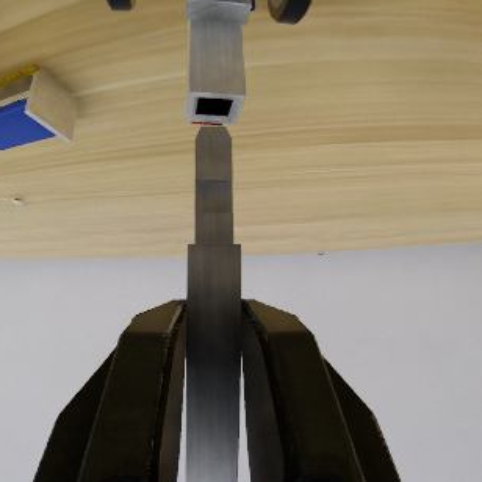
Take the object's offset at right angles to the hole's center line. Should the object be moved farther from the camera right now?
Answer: Yes
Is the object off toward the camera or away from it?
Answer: toward
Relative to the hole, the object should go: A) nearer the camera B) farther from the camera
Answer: B
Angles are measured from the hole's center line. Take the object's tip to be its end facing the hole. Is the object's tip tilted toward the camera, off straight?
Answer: Yes.
